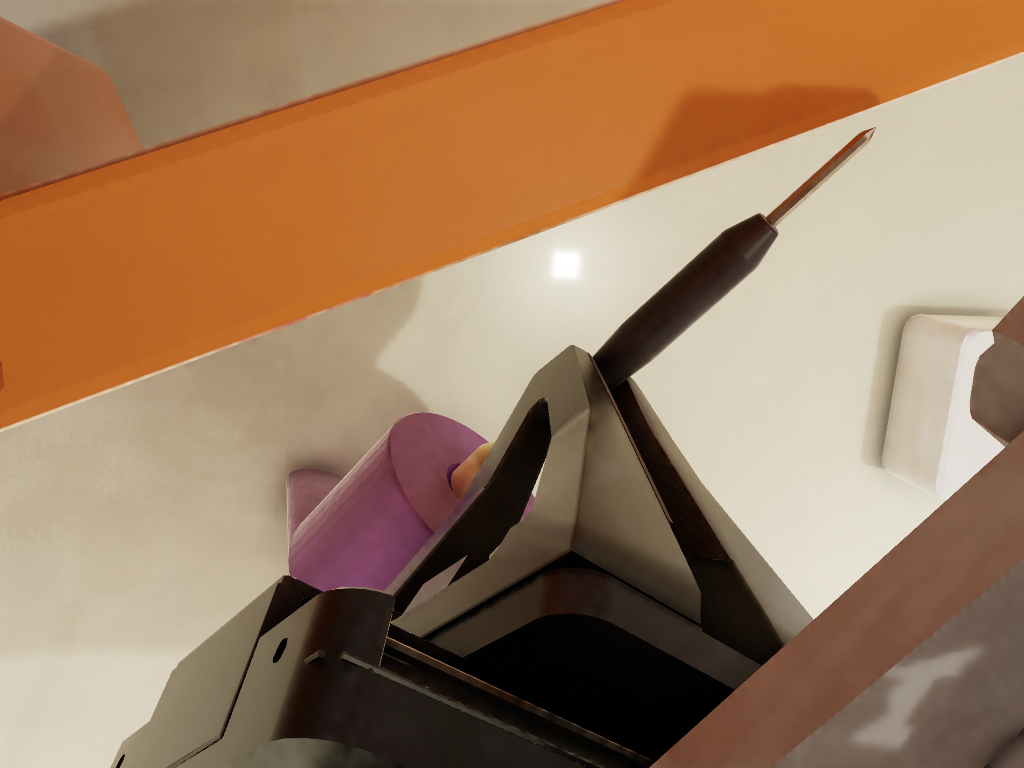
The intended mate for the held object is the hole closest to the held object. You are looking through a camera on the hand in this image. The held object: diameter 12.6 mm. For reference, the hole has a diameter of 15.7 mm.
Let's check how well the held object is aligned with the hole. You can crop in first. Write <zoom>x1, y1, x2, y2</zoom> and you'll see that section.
<zoom>400, 440, 520, 560</zoom>
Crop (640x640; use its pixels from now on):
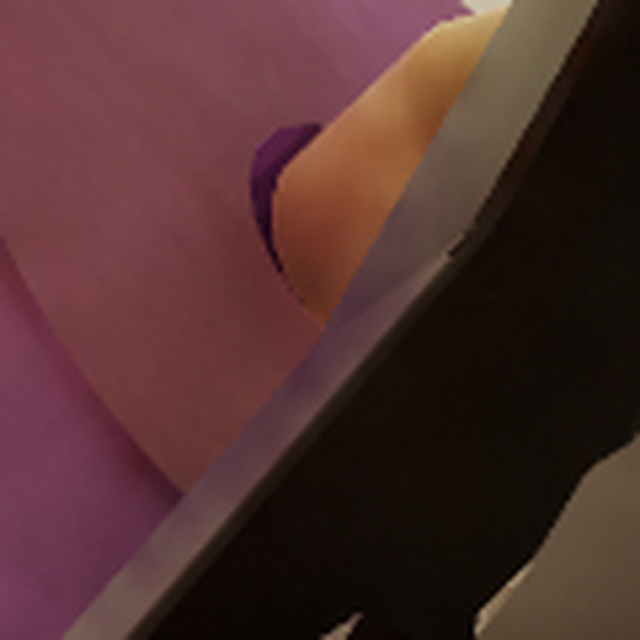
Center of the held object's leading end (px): (371, 283)
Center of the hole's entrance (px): (389, 265)
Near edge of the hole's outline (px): (321, 329)
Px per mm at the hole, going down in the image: 22.4
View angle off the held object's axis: 53°
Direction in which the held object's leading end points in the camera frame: [-0.63, 0.61, 0.49]
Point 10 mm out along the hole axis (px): (534, 127)
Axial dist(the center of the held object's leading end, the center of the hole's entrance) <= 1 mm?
Yes
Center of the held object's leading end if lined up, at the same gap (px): (396, 258)
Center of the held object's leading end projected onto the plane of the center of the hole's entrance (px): (363, 290)
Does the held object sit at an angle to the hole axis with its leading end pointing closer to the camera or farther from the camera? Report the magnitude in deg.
6° farther
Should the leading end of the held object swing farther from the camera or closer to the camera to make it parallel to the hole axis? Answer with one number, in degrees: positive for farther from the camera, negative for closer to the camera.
-6
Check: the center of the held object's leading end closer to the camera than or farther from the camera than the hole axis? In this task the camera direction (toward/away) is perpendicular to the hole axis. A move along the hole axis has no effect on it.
Closer
